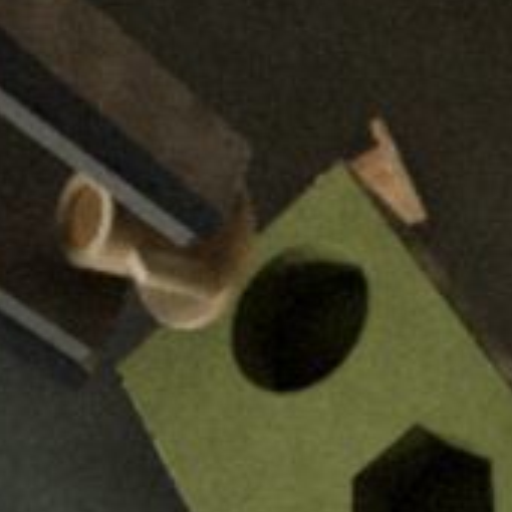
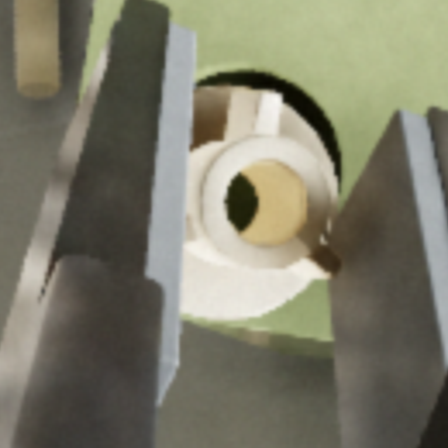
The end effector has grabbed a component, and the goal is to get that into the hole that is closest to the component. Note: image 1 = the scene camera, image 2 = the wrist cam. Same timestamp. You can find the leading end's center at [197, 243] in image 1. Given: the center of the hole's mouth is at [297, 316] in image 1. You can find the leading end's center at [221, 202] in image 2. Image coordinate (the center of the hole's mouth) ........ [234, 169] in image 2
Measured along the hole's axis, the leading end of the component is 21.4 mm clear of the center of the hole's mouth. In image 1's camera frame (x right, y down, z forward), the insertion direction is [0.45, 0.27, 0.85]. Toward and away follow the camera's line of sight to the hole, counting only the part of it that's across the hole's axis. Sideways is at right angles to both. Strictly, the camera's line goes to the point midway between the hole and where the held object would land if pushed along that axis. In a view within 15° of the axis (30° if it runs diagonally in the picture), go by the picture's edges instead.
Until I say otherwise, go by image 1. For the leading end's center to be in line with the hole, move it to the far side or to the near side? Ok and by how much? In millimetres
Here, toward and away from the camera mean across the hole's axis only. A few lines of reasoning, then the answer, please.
Leading end at [197, 243], hole at [297, 316]
Gap along the axis ≈ 21.4 mm
Pushed straight in, it lands at [283, 305]
Its miss has a component of 17.5 px to the far side
Scale that way ≈ 4.9 px/mm
Offset = 17.5 / 4.9 = 3.6 mm
So: 3.6 mm to the near side
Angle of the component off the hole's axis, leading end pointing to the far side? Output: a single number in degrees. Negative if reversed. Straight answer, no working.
-2
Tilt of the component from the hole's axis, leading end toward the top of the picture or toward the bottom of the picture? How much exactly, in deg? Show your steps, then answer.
Leading end at [197, 243]
10 mm back along its center line: [138, 229]
If it were straight, that would be at [150, 209]
The difference has a component of 23.3 px toward the bottom of the picture
At about 7.57 px/mm, that's 23.3 / 7.57 = 3.1 mm
Its rear end leans asin(3.1 / 10) = 18° that way, so its leading end points toward the top of the picture
So: 18 deg up
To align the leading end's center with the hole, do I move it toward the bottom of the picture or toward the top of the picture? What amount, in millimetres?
0.1 mm down
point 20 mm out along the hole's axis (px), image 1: [218, 258]
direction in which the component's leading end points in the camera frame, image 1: [0.62, 0.02, 0.78]
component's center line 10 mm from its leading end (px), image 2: [244, 202]
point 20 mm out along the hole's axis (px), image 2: [218, 168]
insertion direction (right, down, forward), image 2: [-0.04, 0.18, 0.98]
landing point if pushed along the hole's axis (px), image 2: [238, 199]
